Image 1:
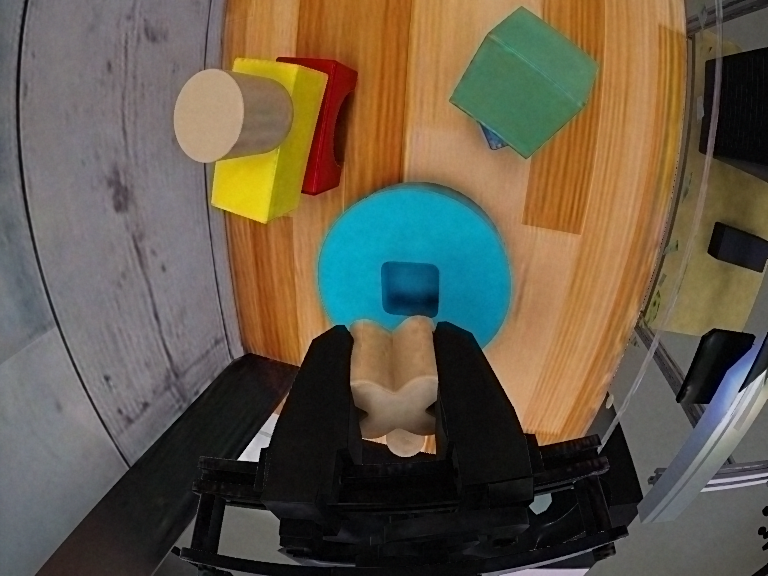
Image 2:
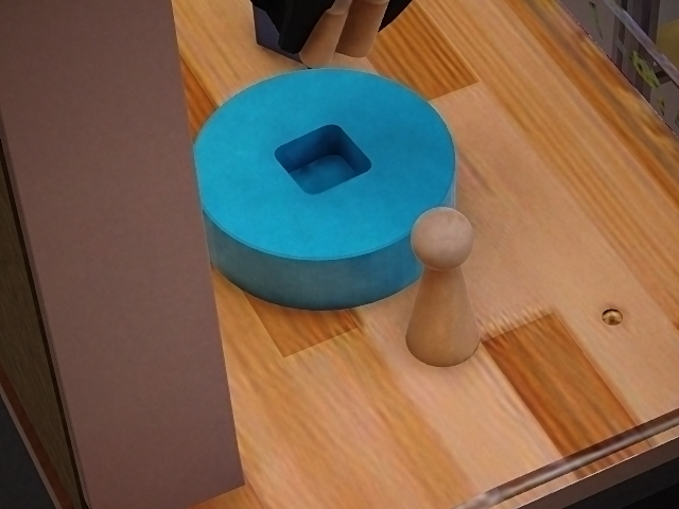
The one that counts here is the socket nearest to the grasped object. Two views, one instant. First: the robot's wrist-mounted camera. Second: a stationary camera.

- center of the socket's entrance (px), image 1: (409, 290)
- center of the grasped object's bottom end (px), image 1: (393, 349)
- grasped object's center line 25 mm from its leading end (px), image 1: (396, 413)
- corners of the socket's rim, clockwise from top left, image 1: (380, 260), (439, 263), (438, 318), (382, 314)
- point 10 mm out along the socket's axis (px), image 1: (405, 299)
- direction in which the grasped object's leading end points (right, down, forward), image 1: [-0.01, -0.54, 0.84]
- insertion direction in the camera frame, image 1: [0.24, -0.40, 0.88]
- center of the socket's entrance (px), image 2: (322, 159)
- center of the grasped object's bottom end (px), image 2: (321, 36)
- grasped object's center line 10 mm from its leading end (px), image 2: (328, 13)
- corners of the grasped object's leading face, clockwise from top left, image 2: (267, 17), (331, 0), (374, 54), (310, 72)
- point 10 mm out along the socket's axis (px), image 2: (321, 138)
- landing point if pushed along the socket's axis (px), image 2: (328, 148)
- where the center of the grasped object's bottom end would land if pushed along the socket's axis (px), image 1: (419, 284)
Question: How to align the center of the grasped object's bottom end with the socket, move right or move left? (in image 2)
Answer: left
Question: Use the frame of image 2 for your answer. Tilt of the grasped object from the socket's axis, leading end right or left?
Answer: left
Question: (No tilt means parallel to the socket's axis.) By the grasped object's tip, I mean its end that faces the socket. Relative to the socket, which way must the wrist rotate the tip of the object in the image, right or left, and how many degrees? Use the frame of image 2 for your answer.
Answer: Right, 17 degrees
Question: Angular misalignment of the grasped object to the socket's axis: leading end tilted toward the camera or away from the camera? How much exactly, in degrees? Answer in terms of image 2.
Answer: away, 1°
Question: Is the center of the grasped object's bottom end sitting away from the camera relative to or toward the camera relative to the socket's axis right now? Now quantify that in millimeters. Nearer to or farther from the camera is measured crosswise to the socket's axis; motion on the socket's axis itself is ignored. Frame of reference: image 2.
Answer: away, 4.9 mm
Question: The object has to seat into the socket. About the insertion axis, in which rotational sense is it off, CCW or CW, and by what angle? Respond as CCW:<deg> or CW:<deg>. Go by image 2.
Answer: CCW:2
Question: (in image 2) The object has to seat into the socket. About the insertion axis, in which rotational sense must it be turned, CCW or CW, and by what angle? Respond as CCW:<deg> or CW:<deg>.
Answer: CW:2
